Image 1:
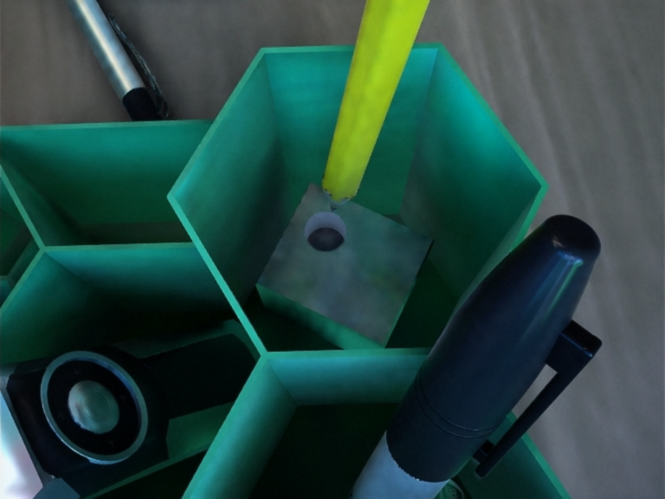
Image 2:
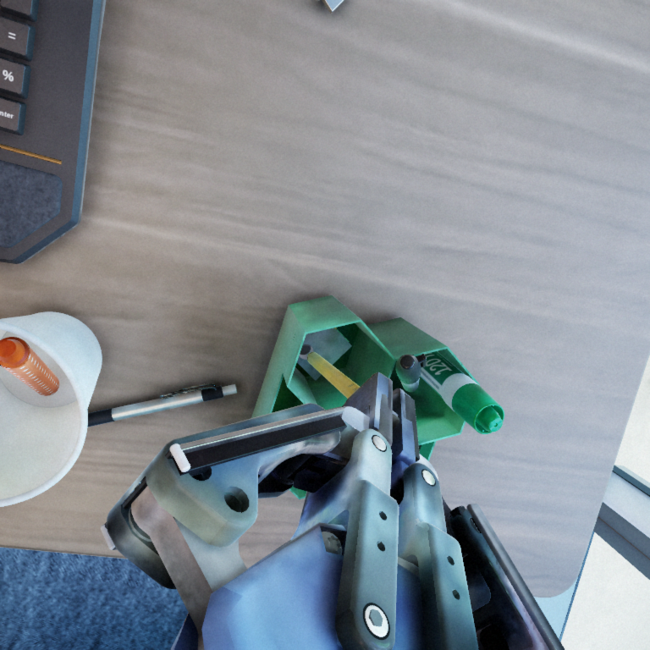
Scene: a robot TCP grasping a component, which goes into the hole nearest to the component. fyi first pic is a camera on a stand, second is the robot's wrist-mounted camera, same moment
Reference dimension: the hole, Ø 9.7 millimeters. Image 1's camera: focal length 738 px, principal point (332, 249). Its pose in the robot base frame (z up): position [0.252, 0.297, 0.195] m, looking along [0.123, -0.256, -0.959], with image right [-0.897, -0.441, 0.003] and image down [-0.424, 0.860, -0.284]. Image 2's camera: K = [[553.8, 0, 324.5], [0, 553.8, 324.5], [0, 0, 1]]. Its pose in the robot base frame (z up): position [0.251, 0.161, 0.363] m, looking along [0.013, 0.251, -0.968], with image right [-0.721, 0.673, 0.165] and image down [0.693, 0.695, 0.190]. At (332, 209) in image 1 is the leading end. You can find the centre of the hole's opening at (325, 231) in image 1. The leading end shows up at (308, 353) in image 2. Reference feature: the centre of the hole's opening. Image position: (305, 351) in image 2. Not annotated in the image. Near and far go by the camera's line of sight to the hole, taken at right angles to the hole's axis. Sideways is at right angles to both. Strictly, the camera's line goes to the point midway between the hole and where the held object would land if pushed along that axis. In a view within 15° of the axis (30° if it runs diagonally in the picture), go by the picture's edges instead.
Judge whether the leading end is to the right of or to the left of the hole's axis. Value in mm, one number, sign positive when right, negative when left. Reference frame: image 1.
1.7
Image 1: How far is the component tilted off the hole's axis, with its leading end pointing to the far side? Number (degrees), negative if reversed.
0.9
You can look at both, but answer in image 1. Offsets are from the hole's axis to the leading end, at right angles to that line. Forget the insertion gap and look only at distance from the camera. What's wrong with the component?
Too far from the camera.
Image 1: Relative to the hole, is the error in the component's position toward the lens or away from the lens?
Away from the lens
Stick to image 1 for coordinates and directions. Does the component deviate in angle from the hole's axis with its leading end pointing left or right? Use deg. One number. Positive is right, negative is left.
-5.5
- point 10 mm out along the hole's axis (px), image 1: (325, 217)
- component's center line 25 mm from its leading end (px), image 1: (346, 166)
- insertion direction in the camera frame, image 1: [0.00, 0.28, 0.96]
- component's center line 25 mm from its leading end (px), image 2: (316, 360)
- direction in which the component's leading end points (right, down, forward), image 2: [-0.21, -0.10, 0.97]
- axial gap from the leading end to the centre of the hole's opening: 12.6 mm
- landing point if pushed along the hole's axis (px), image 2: (305, 348)
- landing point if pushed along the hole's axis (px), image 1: (332, 228)
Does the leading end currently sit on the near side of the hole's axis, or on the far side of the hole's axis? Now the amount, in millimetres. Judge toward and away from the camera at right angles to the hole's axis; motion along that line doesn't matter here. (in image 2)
1.7 mm to the near side
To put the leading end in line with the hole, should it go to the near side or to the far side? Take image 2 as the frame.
far side
